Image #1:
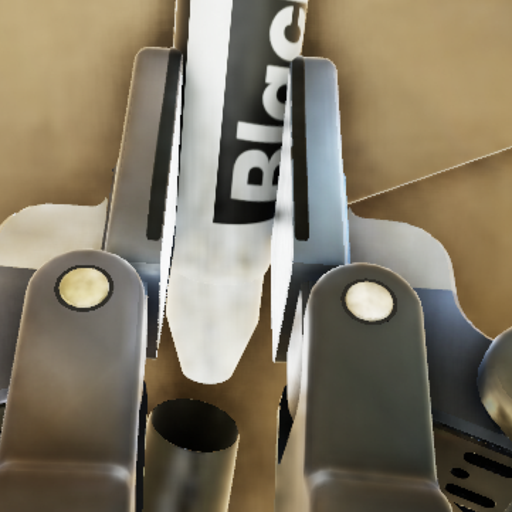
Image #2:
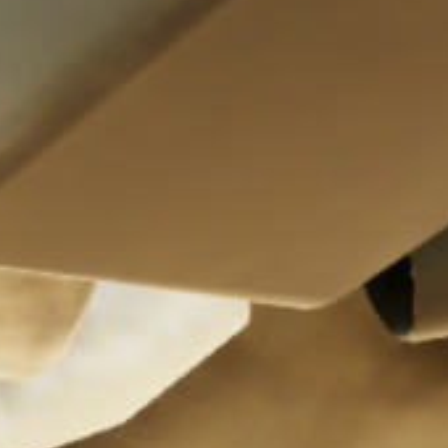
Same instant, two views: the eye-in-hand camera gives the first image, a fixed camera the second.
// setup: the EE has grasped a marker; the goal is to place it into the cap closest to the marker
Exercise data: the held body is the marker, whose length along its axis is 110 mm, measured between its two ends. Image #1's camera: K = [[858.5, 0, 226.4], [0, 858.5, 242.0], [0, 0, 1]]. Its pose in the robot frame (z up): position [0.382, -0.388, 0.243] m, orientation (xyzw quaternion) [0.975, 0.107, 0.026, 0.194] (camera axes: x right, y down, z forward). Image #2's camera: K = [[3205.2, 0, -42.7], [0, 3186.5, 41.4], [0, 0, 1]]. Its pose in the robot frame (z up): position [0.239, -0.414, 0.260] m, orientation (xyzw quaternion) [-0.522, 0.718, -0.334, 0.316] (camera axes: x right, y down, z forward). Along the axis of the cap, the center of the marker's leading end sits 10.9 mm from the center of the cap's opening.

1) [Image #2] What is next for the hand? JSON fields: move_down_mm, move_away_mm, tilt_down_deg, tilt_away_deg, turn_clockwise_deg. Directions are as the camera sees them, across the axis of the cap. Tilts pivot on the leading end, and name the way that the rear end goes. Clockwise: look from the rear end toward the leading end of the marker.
{"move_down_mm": 0.1, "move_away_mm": 0.4, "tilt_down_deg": -5, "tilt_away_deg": 6, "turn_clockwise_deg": 0}
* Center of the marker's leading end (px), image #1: (207, 370)
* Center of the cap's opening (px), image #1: (194, 425)
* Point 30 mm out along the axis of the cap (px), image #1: (234, 262)
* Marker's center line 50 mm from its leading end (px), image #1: (236, 57)
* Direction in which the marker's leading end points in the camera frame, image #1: [-0.09, 0.92, 0.38]
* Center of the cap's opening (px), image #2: (377, 231)
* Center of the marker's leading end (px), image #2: (222, 269)
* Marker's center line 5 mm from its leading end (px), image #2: (153, 294)
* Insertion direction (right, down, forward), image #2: [0.96, -0.24, 0.15]
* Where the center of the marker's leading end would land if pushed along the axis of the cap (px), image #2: (378, 228)
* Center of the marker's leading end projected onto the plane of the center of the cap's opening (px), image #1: (193, 426)

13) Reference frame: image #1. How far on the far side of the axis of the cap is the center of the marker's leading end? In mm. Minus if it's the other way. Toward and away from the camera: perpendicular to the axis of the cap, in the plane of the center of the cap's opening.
-0.4

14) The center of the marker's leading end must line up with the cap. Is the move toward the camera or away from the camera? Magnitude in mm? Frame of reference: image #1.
Away, 0.4 mm
